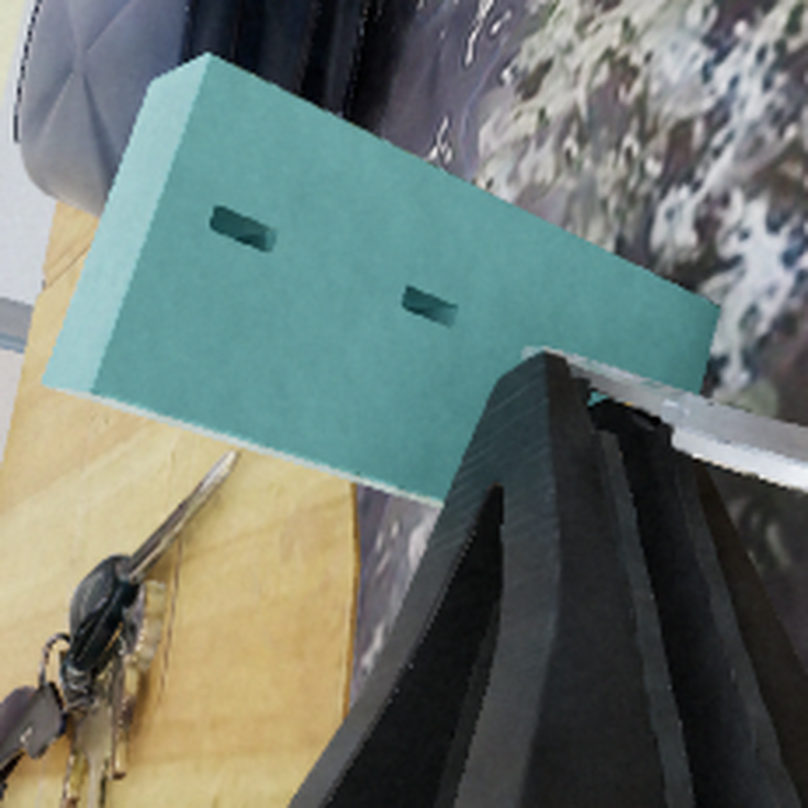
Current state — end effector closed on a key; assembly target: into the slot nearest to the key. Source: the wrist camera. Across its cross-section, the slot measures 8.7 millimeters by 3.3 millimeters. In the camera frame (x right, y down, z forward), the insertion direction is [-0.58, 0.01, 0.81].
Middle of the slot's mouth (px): (429, 307)
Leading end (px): (530, 351)
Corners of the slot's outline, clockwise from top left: (407, 284), (458, 306), (452, 328), (400, 307)
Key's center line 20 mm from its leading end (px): (621, 385)
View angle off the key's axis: 31°
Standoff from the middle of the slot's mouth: 24 mm
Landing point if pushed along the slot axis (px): (427, 348)
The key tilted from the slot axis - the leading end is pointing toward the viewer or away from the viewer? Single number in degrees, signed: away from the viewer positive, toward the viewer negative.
6
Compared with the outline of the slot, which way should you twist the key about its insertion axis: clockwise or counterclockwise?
Twist it clockwise.
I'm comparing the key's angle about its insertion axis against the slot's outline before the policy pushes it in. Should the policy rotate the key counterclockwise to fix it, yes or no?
No.
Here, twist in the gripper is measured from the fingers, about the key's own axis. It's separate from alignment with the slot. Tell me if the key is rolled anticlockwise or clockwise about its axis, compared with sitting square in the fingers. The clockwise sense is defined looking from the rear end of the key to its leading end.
Anticlockwise
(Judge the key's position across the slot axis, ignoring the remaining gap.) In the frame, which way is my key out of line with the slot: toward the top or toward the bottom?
bottom
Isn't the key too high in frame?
No
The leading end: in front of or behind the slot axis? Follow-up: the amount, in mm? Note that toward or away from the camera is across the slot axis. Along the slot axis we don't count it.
0 mm
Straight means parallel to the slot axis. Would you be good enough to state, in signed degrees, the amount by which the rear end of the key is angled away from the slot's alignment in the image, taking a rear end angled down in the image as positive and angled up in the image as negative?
+9°
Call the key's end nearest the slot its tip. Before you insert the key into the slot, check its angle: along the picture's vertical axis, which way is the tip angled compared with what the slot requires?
Up
